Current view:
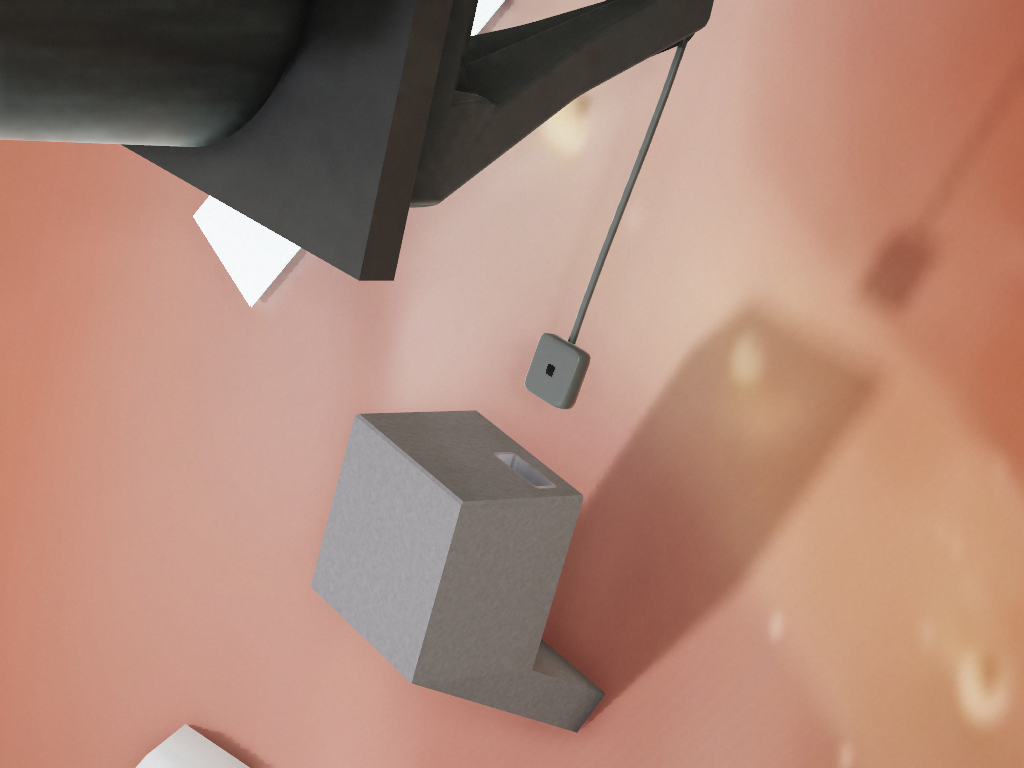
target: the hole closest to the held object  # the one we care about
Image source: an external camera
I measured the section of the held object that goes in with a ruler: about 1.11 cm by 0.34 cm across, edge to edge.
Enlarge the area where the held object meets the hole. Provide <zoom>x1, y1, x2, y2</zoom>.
<zoom>390, 220, 760, 590</zoom>
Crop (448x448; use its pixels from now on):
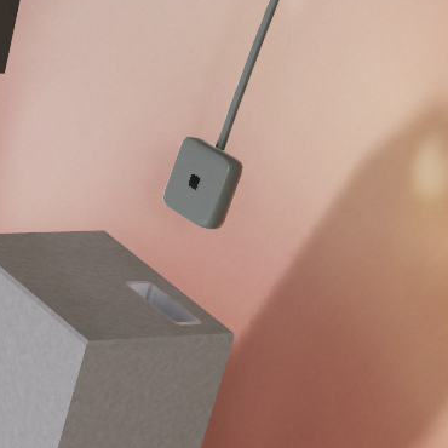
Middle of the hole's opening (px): (163, 302)
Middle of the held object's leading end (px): (189, 218)
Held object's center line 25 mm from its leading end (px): (250, 57)
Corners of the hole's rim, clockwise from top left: (127, 284), (151, 283), (199, 321), (175, 322)
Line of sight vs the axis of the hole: 68°
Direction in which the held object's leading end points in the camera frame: [-0.34, 0.91, 0.23]
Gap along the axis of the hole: 15.2 mm
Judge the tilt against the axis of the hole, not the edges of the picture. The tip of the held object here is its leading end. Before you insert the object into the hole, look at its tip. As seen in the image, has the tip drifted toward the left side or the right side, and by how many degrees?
The left side, 4 degrees
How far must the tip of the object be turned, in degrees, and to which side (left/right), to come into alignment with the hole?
4 degrees, right
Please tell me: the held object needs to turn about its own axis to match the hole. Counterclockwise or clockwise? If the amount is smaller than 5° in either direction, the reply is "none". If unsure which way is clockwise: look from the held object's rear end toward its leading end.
none
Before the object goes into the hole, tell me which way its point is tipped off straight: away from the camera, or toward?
Toward
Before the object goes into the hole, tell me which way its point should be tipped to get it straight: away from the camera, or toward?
Away
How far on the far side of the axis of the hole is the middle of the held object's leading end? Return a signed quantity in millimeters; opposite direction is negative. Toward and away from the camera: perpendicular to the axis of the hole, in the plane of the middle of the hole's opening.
-4.1
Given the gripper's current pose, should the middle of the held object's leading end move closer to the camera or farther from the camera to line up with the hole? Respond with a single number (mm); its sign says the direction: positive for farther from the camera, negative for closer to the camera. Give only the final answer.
4.1
